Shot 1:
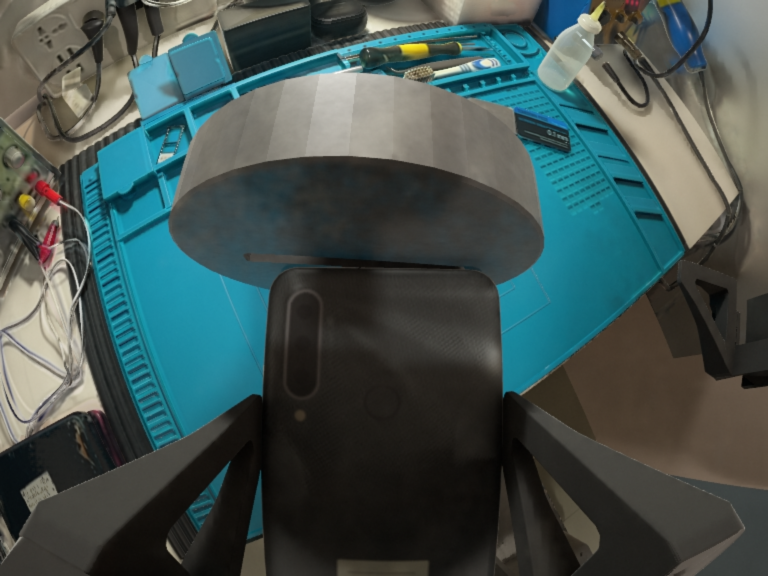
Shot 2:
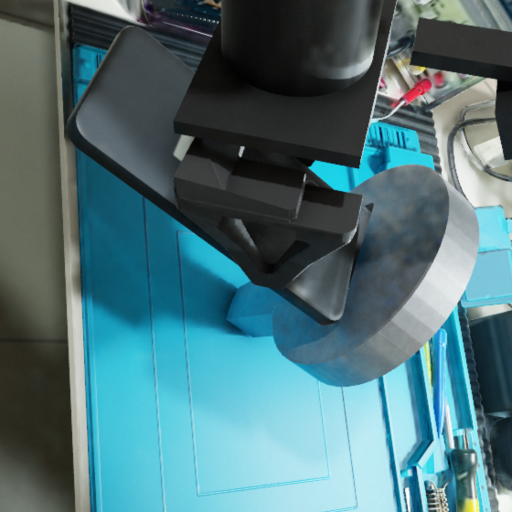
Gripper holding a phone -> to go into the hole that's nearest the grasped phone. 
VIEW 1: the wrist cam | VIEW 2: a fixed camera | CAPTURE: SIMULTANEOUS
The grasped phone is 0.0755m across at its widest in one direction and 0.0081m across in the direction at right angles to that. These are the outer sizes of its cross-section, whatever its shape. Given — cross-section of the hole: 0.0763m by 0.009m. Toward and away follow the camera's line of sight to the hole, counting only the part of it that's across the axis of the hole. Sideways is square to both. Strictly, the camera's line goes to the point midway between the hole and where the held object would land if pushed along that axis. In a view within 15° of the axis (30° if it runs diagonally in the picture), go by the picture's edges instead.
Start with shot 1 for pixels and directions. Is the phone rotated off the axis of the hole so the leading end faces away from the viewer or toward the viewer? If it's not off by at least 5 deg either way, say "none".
none
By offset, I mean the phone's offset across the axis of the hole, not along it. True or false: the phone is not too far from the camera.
True
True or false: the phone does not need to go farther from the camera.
False
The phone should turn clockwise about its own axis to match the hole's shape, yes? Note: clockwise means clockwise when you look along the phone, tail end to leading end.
Yes
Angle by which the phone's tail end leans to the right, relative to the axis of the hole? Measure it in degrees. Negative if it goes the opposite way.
1
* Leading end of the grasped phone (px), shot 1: (384, 269)
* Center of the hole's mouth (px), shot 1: (354, 263)
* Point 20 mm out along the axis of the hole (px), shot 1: (351, 322)
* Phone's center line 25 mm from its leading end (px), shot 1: (383, 345)
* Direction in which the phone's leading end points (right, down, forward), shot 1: [0.02, -0.96, 0.26]
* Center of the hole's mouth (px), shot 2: (351, 259)
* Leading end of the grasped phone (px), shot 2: (348, 270)
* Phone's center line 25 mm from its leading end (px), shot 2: (314, 243)
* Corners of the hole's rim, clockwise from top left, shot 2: (363, 206), (375, 201), (339, 319), (326, 322)
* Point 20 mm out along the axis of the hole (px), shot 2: (325, 238)
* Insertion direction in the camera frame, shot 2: [0.74, 0.55, 0.39]
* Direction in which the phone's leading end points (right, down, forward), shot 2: [0.73, 0.55, 0.41]
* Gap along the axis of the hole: 3 mm
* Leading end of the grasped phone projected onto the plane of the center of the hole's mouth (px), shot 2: (351, 273)
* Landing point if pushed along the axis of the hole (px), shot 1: (384, 261)
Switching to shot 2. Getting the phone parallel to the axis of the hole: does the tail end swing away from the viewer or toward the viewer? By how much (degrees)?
1 deg away
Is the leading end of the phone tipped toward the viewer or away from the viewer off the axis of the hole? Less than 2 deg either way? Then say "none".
none
